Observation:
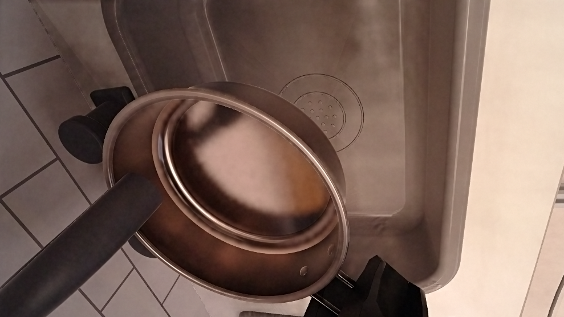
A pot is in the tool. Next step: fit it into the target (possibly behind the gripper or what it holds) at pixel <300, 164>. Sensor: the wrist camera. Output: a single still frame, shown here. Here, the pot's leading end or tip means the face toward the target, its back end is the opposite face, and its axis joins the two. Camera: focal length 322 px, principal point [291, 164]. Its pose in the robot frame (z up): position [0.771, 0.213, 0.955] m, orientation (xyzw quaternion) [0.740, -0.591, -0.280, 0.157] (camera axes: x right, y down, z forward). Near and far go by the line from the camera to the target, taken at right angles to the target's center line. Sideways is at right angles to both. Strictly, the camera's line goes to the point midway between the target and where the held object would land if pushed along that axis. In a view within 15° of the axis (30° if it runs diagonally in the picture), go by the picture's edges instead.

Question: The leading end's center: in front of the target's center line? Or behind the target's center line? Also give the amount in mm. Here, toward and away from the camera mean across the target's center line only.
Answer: in front, 17.9 mm
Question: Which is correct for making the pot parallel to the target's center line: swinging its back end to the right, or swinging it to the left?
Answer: right
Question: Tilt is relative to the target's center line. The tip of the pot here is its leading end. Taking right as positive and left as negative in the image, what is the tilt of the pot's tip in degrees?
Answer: 3°
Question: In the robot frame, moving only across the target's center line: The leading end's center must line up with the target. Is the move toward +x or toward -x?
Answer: -x
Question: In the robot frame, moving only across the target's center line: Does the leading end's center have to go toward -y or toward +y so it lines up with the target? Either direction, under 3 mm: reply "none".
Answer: -y
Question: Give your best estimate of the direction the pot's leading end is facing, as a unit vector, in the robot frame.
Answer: [0.00, -0.06, -1.00]
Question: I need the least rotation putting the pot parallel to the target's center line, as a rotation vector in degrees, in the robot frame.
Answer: [3, 0, 0]
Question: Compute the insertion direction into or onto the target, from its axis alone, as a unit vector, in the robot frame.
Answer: [0.00, 0.00, -1.00]
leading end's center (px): [248, 173]
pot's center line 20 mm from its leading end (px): [228, 202]
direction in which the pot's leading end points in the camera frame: [0.28, -0.55, 0.79]
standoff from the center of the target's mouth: 45.4 mm
